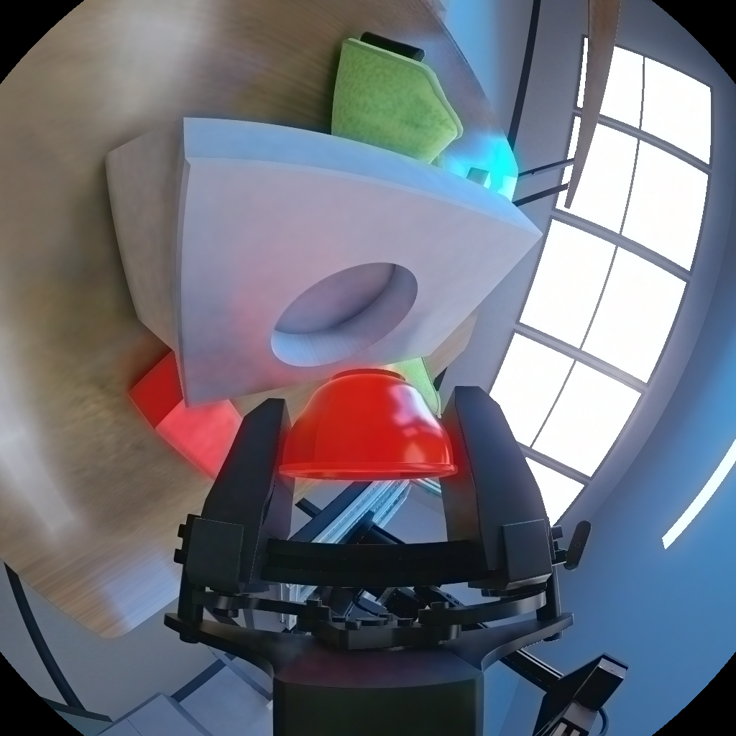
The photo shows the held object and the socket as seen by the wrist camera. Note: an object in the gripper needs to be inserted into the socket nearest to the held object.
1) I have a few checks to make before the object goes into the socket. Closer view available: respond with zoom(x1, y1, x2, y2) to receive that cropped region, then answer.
zoom(210, 210, 550, 550)
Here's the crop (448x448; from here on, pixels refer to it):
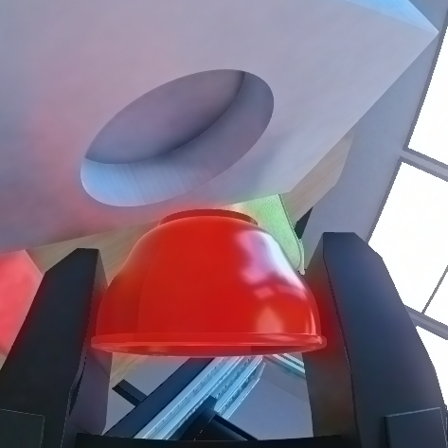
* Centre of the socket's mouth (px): (182, 147)
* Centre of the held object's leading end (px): (208, 227)
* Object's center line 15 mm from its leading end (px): (208, 295)
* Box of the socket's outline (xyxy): [80, 69, 273, 206]
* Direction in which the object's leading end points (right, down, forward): [0.00, -0.92, 0.38]
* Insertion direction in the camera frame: [-0.43, -0.83, 0.35]
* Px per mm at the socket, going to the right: 5.4
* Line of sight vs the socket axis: 60°
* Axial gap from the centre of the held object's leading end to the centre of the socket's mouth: 10 mm
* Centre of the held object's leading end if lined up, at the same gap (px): (205, 190)
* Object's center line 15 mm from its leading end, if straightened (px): (239, 288)
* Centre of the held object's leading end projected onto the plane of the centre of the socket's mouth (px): (189, 191)

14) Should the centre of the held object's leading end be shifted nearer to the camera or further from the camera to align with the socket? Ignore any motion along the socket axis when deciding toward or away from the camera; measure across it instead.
Nearer

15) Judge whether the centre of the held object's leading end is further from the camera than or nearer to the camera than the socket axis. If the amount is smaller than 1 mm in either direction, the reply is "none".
Further

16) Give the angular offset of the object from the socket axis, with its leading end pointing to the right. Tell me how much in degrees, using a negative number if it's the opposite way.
25

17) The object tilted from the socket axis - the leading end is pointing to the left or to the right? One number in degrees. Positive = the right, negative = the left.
25
